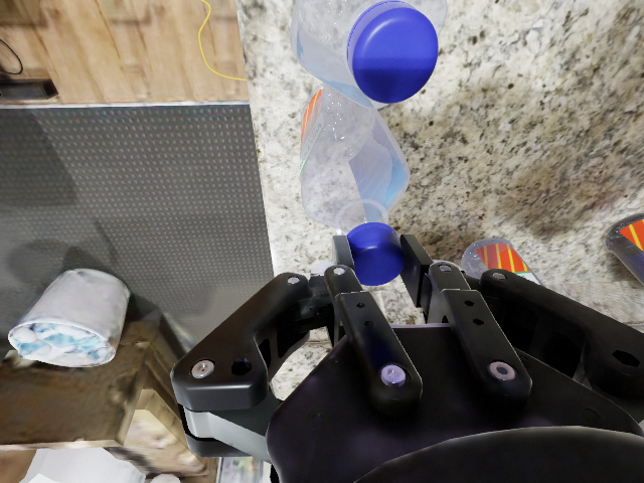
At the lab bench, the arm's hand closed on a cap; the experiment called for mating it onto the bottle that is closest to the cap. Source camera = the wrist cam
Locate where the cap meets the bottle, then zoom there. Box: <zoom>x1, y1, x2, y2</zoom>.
<zoom>300, 180, 410, 290</zoom>
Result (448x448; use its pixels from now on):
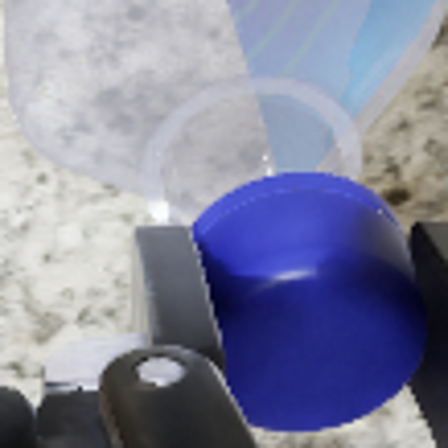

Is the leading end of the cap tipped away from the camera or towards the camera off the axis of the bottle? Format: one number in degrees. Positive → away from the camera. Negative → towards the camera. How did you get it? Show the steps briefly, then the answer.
If it were straight, the cap would be seen about 45° from end-on
It's seen about 41° from end-on
Its back end leans 45 - 41 = 4° towards the camera, so its leading end points away from the camera
Final answer: +4

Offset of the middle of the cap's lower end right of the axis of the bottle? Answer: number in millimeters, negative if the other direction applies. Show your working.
Leading end at x=289, y=264, bottle at x=267, y=237
Gap along the axis ≈ 6.1 mm
Pushed straight on, it lands at x=281, y=233
Its miss has a component of 15.2 px right
Scale that way ≈ 7.38 px/mm
Offset = 15.2 / 7.38 = 2.1 mm
Final answer: +2.1
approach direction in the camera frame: [-0.07, -0.68, 0.73]
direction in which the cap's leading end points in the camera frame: [-0.03, -0.63, 0.78]
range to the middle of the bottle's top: 18.1 cm
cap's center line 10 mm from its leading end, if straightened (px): x=303, y=318
